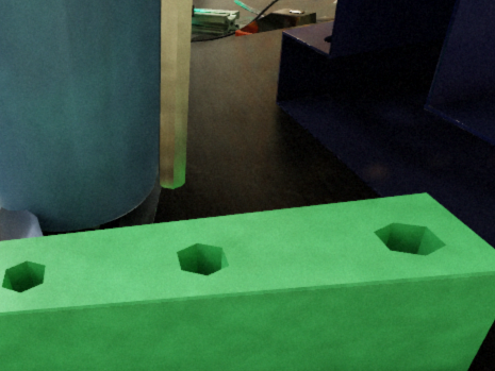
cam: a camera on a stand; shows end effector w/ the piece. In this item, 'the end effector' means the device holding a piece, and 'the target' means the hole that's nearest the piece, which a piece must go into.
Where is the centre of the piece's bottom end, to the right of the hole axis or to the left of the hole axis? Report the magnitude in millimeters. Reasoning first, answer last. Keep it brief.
Bottom at (171, 184), hole at (202, 258)
Gap along the axis ≈ 14.3 mm
Pushed straight in, it lands at (174, 252)
Its miss has a component of 27.5 px to the left
Scale that way ≈ 5.82 px/mm
Offset = 27.5 / 5.82 = 4.7 mm
Final answer: Left, 4.7 mm

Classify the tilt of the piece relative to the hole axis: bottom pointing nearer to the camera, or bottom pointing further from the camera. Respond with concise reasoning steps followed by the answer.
If it were straight, the piece would be seen about 60° from end-on
It's seen about 63° from end-on
Its rear end leans 63 - 60 = 3° further from the camera, so its bottom points nearer to the camera
Final answer: Nearer

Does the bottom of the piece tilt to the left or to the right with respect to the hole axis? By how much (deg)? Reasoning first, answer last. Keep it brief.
Bottom at (171, 184)
20 mm back along its center line: (175, 57)
If it were straight, that would be at (165, 60)
The difference has a component of 10.0 px to the right
At about 7.47 px/mm, that's 10.0 / 7.47 = 1.3 mm
Its rear end leans asin(1.3 / 20) = 4° that way, so its bottom points to the left
Final answer: Left, 4°

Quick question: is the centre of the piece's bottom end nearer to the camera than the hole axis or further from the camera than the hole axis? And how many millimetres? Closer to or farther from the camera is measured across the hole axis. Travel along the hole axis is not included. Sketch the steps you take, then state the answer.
Bottom at (171, 184), hole at (202, 258)
Gap along the axis ≈ 14.3 mm
Pushed straight in, it lands at (174, 252)
Its miss has a component of 6.3 px further from the camera
Scale that way ≈ 3.51 px/mm
Offset = 6.3 / 3.51 = 1.8 mm
Final answer: Further, 1.8 mm
